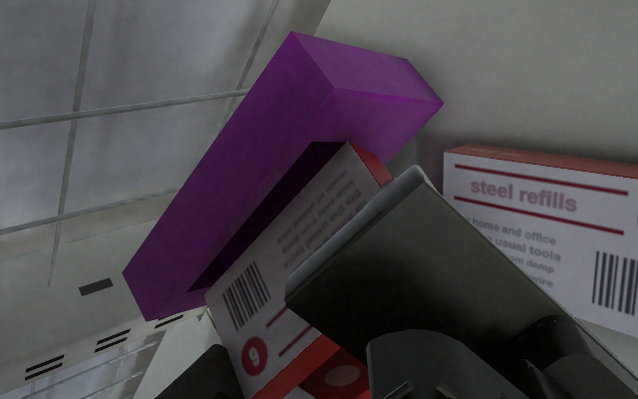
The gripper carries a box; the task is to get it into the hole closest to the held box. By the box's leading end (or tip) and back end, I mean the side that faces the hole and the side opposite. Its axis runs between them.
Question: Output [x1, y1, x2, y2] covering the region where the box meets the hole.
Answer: [80, 30, 430, 380]
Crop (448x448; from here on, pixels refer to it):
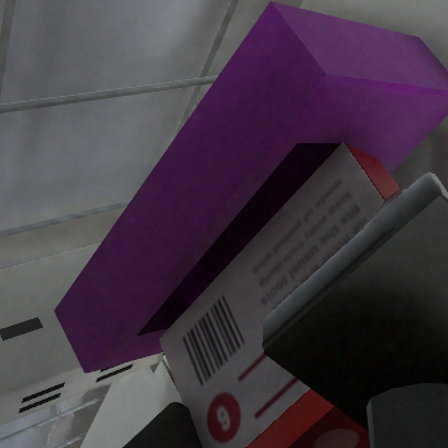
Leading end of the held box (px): (264, 252)
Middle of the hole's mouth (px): (233, 246)
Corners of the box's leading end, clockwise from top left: (343, 140), (379, 158), (199, 344), (158, 339)
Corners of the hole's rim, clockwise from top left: (297, 142), (346, 143), (186, 323), (135, 336)
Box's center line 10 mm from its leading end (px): (281, 286)
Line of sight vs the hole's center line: 68°
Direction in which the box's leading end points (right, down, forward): [-0.41, -0.70, 0.58]
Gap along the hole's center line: 4.9 mm
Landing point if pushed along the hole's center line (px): (253, 235)

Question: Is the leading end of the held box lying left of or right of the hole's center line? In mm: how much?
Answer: Right, 5.1 mm

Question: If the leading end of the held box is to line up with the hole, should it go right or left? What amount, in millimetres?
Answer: Left, 5.1 mm

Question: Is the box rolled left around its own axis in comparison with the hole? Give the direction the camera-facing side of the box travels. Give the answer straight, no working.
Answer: No

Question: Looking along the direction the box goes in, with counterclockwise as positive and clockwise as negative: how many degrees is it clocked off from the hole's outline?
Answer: -10°

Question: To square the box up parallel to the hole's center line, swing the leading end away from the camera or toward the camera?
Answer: Toward

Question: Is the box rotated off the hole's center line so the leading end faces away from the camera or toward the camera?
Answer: Away

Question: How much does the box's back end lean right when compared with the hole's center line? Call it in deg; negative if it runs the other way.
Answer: -4

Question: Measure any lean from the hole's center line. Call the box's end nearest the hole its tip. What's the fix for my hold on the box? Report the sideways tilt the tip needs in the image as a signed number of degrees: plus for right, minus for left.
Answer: -4°
